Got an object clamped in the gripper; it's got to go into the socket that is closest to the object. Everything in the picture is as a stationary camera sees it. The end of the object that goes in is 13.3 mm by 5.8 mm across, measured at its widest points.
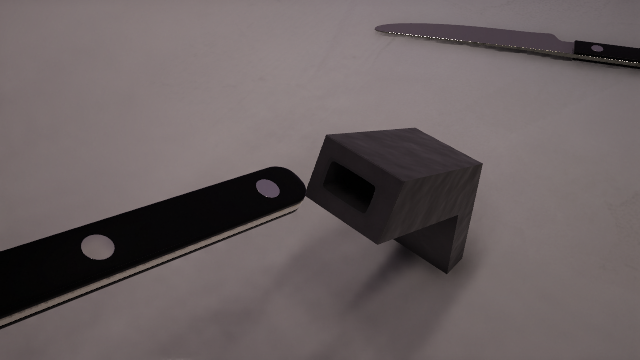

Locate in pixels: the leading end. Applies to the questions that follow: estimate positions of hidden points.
(297, 184)
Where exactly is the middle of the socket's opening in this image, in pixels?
(348, 186)
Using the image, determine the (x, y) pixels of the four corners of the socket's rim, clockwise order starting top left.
(332, 159), (376, 186), (365, 215), (321, 187)
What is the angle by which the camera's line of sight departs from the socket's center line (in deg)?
35 degrees
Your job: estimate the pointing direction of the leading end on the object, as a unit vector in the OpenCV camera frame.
[0.67, -0.24, 0.71]
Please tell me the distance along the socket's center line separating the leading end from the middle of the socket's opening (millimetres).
16 mm
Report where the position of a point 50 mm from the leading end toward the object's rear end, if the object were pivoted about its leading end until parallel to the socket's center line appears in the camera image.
(143, 211)
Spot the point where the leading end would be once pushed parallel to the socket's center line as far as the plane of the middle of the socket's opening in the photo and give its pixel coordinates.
(332, 177)
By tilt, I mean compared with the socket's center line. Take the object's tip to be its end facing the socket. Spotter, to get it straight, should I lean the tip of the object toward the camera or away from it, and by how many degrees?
Away from the camera, 7°
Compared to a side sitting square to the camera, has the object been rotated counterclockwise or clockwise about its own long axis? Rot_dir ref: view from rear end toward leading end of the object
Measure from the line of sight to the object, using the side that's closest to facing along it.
Counterclockwise
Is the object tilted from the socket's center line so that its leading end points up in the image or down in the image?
Up
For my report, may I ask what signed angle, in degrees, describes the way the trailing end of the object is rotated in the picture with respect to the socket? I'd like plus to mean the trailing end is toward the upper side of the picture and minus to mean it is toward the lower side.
-7°
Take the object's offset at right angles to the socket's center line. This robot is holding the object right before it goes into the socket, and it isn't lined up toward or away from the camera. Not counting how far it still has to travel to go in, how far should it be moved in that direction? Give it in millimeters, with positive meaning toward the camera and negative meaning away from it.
+5 mm
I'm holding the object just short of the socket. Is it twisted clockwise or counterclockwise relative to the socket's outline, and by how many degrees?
Clockwise, 15 degrees.
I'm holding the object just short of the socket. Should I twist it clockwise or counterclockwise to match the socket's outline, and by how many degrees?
Counterclockwise, 15 degrees.
